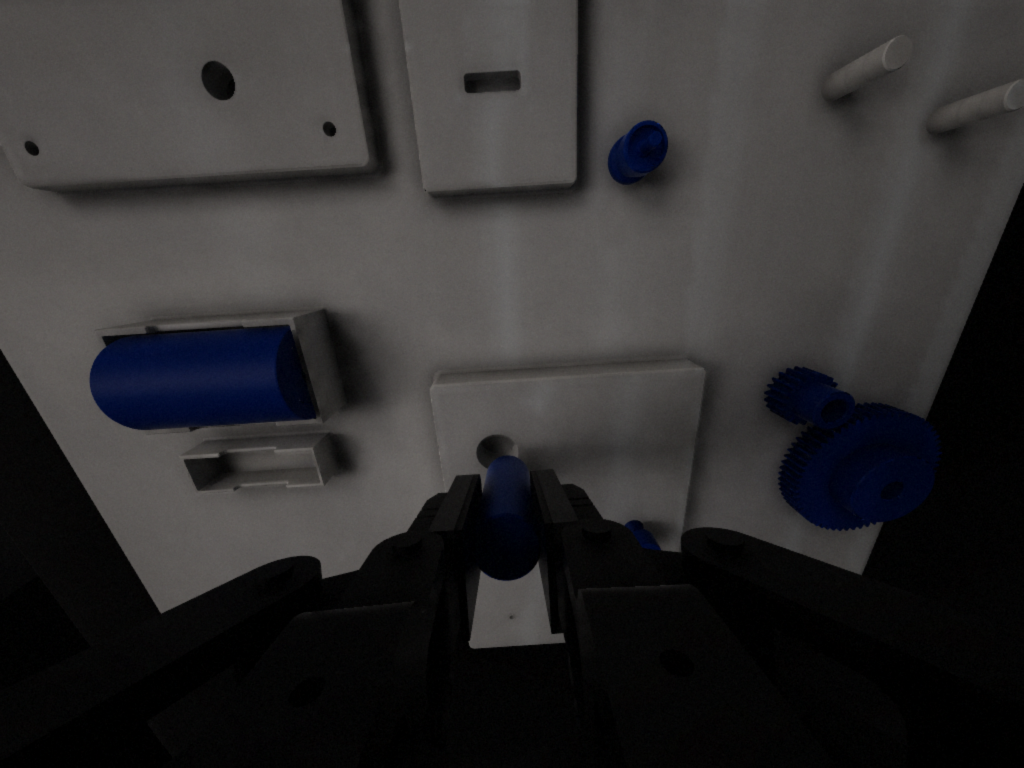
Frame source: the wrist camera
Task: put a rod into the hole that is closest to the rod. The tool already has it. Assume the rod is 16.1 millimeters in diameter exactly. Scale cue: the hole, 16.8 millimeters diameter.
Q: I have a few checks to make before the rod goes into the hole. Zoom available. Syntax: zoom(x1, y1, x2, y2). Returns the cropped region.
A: zoom(380, 400, 650, 670)
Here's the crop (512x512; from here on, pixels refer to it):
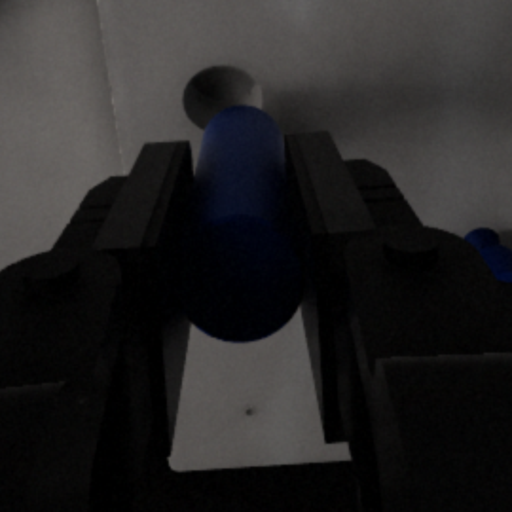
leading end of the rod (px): [242, 144]
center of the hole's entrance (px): [222, 101]
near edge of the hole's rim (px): [222, 66]
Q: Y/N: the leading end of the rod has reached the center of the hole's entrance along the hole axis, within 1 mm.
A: no
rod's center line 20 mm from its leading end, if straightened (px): [243, 215]
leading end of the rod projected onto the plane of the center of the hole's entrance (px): [241, 110]
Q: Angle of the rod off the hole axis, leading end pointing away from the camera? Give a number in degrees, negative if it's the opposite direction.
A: +17
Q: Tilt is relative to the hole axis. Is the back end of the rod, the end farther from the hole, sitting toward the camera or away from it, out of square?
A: Toward the camera
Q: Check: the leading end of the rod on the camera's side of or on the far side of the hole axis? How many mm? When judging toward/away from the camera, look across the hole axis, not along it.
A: 2 mm to the far side
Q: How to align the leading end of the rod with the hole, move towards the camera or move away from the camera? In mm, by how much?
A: 2 mm towards
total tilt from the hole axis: 17°
